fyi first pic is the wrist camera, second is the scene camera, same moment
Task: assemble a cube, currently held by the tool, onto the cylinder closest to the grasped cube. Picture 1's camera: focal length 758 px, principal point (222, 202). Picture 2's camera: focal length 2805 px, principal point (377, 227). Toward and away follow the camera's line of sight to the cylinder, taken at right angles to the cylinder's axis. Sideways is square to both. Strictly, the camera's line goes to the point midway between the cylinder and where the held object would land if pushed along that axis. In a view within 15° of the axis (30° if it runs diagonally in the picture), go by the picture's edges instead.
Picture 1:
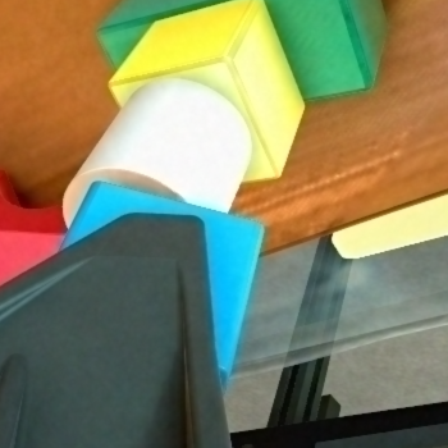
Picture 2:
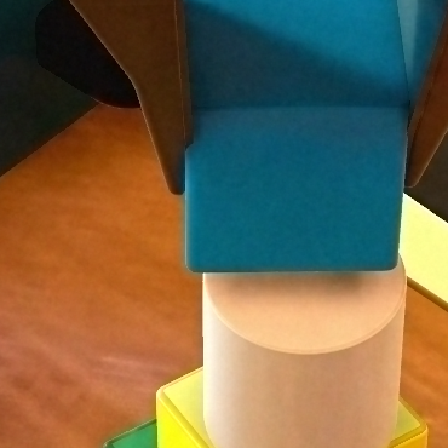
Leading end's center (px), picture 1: (169, 258)
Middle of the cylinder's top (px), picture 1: (134, 231)
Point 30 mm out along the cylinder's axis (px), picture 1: (62, 361)
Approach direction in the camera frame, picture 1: [0.28, -0.64, 0.72]
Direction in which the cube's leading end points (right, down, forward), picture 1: [0.20, -0.66, 0.72]
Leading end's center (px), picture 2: (288, 204)
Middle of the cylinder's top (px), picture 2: (305, 275)
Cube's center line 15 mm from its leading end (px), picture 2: (290, 121)
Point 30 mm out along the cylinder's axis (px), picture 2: (310, 120)
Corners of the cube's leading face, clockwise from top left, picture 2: (184, 140), (385, 138), (398, 272), (186, 274)
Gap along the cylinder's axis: 5.5 mm
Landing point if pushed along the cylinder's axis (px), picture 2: (288, 231)
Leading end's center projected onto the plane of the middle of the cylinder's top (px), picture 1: (180, 237)
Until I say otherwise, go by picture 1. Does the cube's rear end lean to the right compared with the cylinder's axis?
Yes
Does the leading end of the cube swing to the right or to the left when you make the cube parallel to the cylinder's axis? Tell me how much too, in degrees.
5° right
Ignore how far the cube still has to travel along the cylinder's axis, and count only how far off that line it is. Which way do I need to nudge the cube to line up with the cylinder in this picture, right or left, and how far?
Left, 7.8 mm
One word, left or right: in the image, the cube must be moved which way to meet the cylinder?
left
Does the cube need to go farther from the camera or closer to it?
Farther from the camera, by 4.0 mm.
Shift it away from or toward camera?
Away
